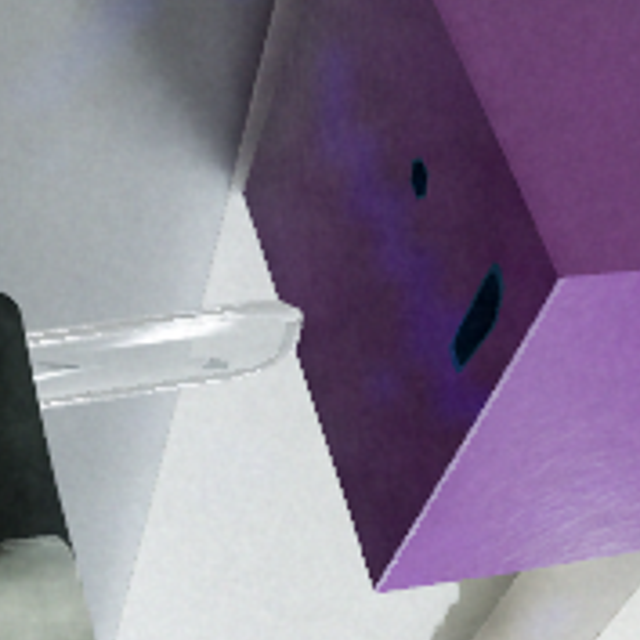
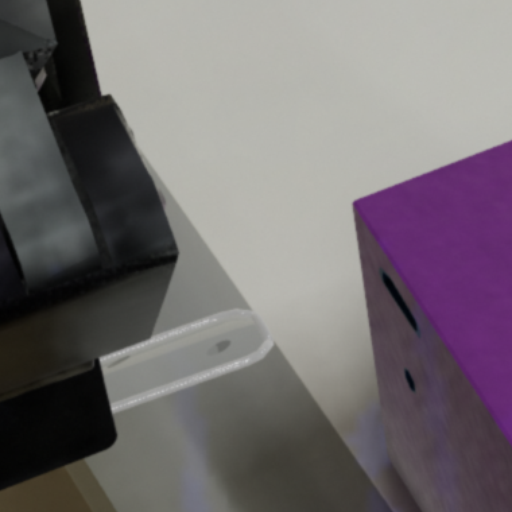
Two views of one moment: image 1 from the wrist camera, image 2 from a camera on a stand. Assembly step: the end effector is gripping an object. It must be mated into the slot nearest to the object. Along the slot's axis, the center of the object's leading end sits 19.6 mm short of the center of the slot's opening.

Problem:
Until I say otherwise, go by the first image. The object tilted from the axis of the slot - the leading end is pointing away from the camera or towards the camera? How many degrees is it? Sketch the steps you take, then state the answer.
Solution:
If it were straight, the object would be seen about 70° from end-on
It's seen about 69° from end-on
Its back end leans 70 - 69 = 1° towards the camera, so its leading end points away from the camera
Final answer: away, 1°
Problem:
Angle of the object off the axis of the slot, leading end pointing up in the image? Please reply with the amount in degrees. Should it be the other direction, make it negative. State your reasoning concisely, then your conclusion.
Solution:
Leading end at (295, 338)
10 mm back along its center line: (186, 351)
If it were straight, that would be at (185, 350)
The difference has a component of 1.1 px down in the image
At about 11.76 px/mm, that's 1.1 / 11.76 = 0.1 mm
Its back end leans asin(0.1 / 10) = 1° that way, so its leading end points up in the image
Final answer: +1
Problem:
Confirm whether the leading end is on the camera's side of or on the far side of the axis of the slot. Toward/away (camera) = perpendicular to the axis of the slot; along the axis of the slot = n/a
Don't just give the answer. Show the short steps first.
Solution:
The first image: leading end at (295, 338), slot at (478, 323)
The second image: leading end at (266, 325), slot at (399, 299)
Let g be the gap along the axis, d the offset away from the first image's camera, and s the offset downward in the first image
s ≈ -0.3 mm
In the first image it looks 15.9 mm out along the axis: 0.9 g + 0.44 d = 15.9
In the second image it looks -3.5 mm across the axis (down is positive): 0.99 d - 0.17 s = -3.5
Solving: g = 19.4 mm, d = -3.6 mm
Final answer: camera's side
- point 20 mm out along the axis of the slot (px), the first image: (276, 344)
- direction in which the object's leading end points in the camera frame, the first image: [0.97, -0.12, 0.22]
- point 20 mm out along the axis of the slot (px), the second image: (273, 348)
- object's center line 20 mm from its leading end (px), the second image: (137, 372)
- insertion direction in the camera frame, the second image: [0.91, -0.35, 0.24]
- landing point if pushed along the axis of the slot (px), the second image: (389, 277)
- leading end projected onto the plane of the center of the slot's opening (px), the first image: (495, 318)
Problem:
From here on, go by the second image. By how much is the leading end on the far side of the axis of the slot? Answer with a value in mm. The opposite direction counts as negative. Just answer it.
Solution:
+0.9
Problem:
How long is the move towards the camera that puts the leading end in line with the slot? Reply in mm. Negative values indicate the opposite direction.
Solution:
+0.9
